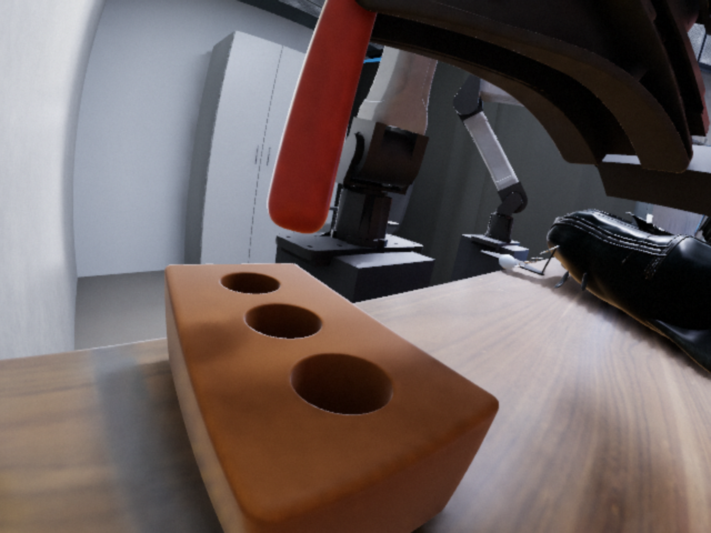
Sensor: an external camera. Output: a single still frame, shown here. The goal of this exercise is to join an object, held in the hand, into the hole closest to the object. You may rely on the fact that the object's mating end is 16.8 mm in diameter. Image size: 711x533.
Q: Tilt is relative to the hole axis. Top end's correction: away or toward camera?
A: toward
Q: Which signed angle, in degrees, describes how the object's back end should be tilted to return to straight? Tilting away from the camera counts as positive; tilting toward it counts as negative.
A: -2°
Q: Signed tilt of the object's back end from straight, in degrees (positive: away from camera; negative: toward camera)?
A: +2°
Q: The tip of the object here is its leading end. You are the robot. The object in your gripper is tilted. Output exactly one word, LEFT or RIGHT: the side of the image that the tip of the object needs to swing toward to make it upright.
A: RIGHT
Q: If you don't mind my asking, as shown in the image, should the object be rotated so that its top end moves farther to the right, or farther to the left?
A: Its top end should move 6° farther to the left.
